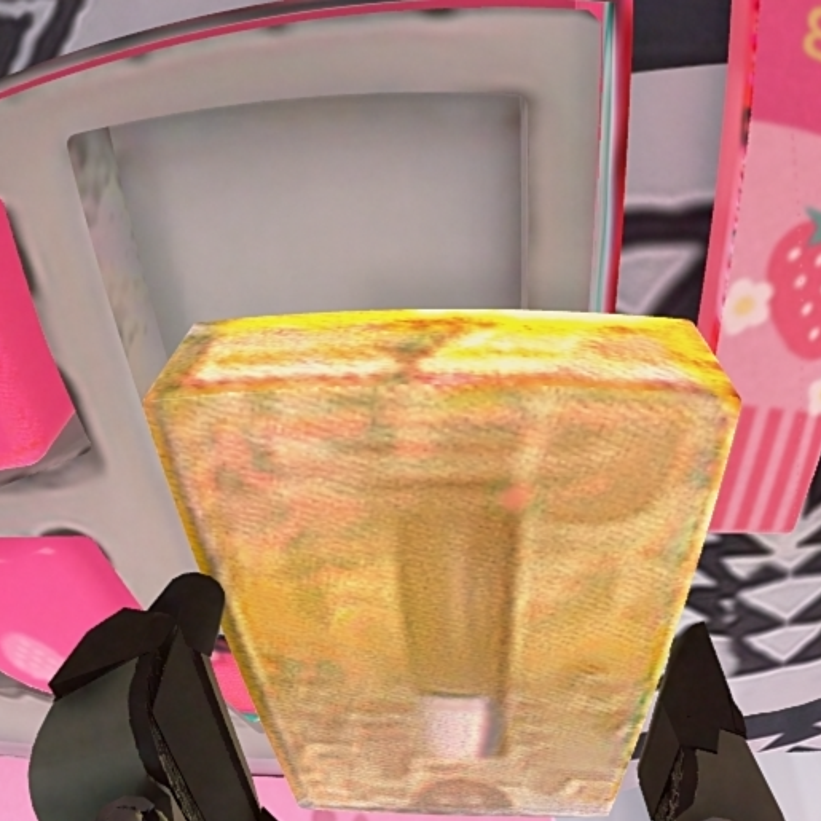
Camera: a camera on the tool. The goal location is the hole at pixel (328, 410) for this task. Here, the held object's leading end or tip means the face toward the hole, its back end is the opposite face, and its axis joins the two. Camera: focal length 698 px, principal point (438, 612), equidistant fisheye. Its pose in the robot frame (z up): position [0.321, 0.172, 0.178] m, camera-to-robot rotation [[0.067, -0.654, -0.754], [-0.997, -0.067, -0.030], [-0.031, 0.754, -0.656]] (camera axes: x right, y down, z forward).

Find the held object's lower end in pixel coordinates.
(450, 588)

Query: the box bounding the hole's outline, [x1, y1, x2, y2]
[63, 77, 540, 618]

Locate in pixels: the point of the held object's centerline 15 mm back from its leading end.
(450, 646)

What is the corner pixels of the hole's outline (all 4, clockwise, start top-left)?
(63, 137), (540, 77), (518, 617), (220, 618)

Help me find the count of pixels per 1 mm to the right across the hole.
4.8

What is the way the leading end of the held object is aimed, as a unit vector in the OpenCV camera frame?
[0.01, -0.74, 0.67]

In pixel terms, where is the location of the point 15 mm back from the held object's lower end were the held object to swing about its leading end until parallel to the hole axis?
(449, 646)

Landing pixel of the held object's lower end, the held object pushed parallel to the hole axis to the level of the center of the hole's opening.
(452, 510)

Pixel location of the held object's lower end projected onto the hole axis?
(308, 484)

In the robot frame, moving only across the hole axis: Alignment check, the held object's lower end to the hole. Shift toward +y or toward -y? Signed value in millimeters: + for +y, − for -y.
27.6

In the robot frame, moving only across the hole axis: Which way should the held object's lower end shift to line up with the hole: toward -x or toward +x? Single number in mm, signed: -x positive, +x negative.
-25.0

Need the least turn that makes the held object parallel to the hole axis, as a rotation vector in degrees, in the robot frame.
[-1, -1, 0]

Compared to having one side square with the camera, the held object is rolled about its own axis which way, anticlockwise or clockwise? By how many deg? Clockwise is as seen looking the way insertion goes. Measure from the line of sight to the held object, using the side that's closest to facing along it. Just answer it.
1 degree anticlockwise

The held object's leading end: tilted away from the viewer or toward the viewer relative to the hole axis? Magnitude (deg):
1 degree away

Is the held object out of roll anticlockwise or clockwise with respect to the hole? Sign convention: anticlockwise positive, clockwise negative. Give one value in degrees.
0

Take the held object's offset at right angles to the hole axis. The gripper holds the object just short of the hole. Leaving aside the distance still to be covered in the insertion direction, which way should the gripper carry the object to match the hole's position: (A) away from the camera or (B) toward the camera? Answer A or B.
B

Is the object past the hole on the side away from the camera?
Yes

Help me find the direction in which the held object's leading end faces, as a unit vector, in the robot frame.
[-0.02, 0.02, -1.00]
